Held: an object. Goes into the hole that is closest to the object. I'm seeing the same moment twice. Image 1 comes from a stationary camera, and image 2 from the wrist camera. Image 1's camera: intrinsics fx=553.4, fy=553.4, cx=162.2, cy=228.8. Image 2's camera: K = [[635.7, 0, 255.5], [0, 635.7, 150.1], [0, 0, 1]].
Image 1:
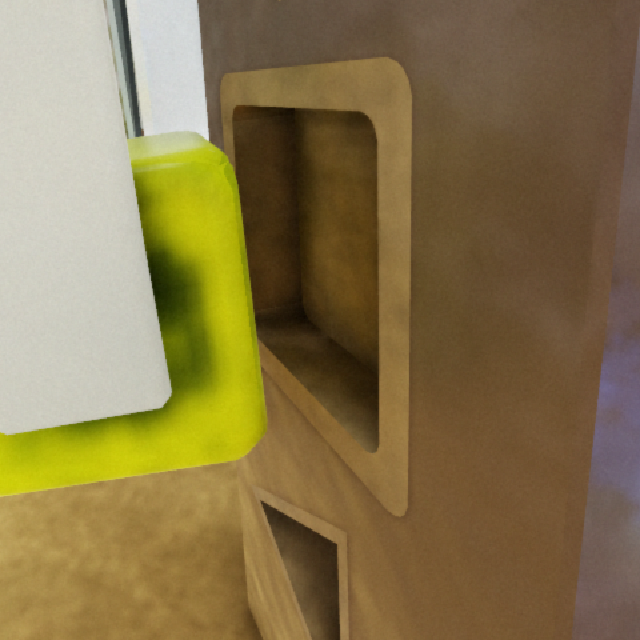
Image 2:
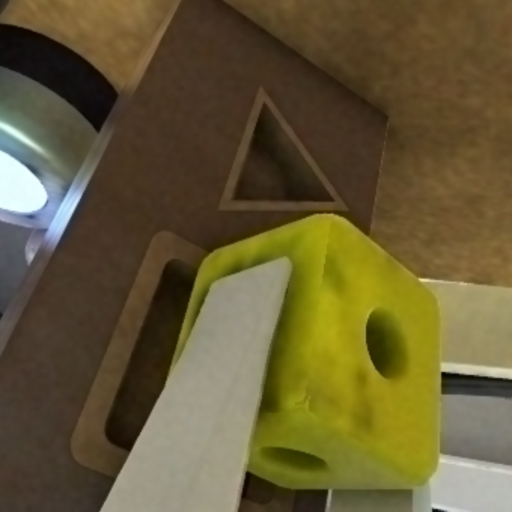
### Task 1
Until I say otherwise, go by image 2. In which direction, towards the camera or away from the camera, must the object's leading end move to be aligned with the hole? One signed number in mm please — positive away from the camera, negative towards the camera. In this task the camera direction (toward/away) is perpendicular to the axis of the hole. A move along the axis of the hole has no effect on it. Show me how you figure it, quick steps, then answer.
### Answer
Image 2: leading end at (240, 368), hole at (218, 376)
Image 1: leading end at (232, 266), hole at (292, 253)
Let g be the gap along the axis, d the offset away from image 2's camera, and s the offset downward in image 2
s ≈ -0.2 mm
In image 2 it looks 4.6 mm out along the axis: 0.51 g + 0.86 d = 4.6
In image 1 it looks 7.8 mm out along the axis: 0.91 g + 0.39 d + 0.11 s = 7.8
Solving: g = 8.5 mm, d = 0.3 mm
So: -0.3
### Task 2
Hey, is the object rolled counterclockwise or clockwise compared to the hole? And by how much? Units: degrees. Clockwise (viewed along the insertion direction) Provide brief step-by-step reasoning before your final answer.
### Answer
Across its leading end, its midline runs from (220, 460) to (257, 290)
Matched to the hole, that would run from (218, 460) to (258, 291)
So it's rolled about 1° counterclockwise
So: 1 degree counterclockwise
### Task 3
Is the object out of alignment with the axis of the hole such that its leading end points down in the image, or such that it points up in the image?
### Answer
Up
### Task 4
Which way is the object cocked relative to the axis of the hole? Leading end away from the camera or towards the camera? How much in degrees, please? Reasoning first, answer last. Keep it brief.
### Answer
If it were straight, the object would be seen about 33° from end-on
It's seen about 44° from end-on
Its rear end leans 44 - 33 = 11° away from the camera, so its leading end points towards the camera
So: 11 degrees towards
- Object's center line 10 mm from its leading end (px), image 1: (157, 277)
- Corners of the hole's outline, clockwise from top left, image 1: (230, 104), (377, 111), (379, 465), (247, 327)
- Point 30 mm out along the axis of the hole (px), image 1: (67, 294)
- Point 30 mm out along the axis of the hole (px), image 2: (305, 350)
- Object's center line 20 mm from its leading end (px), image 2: (318, 355)
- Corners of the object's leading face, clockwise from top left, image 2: (199, 251), (309, 325), (283, 490), (148, 427)
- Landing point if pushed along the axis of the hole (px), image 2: (219, 375)
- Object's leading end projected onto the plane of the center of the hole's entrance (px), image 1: (291, 255)
